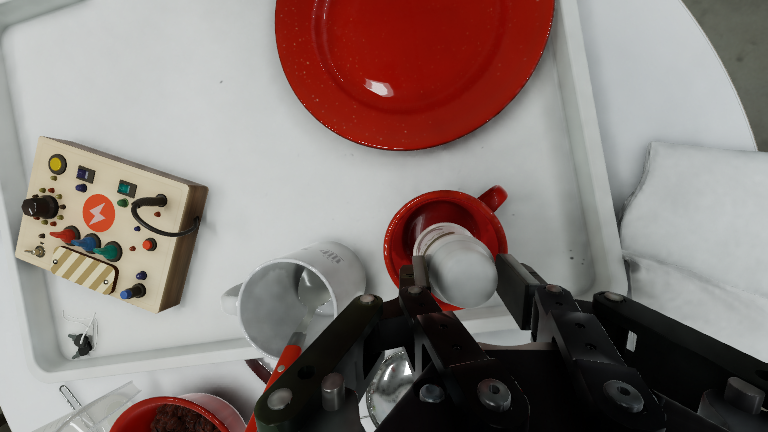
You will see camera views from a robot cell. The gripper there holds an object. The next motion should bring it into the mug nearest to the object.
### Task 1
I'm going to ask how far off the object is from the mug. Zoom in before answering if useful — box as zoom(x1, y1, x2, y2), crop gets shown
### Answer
zoom(370, 140, 550, 320)
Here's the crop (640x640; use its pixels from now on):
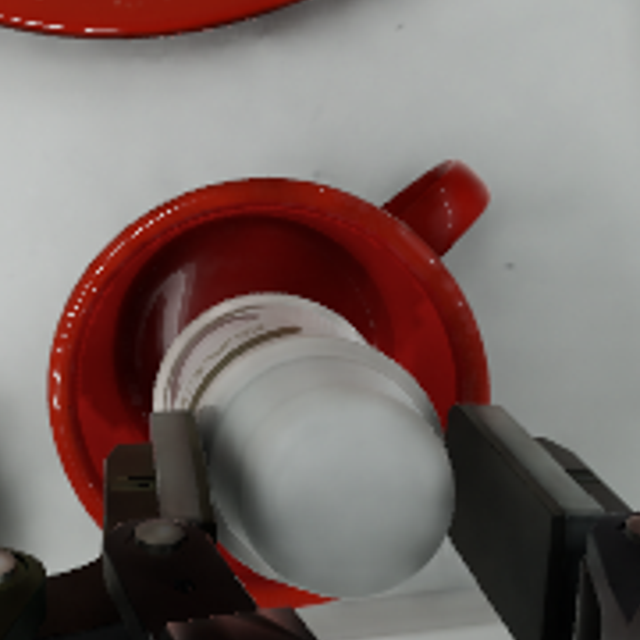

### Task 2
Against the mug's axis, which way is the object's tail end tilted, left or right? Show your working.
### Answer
Leading end at (268, 407)
50 mm back along its center line: (321, 464)
If it were straight, that would be at (286, 462)
The difference has a component of 34.9 px right
At about 6.82 px/mm, that's 34.9 / 6.82 = 5.1 mm
Its tail end leans asin(5.1 / 50) = 6° that way, so its leading end points left
So: right

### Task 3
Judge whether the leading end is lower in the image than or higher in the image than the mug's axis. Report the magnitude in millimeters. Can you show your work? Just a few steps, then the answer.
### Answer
Leading end at (268, 407), mug at (262, 397)
Gap along the axis ≈ 13.9 mm
Pushed straight in, it lands at (265, 396)
Its miss has a component of 0.8 px up in the image
Scale that way ≈ 4.76 px/mm
Offset = 0.8 / 4.76 = 0.2 mm
So: 0.2 mm higher
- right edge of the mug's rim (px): (469, 402)
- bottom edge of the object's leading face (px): (267, 522)
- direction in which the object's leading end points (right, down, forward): [0.05, -0.04, 1.00]
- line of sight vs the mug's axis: 9°
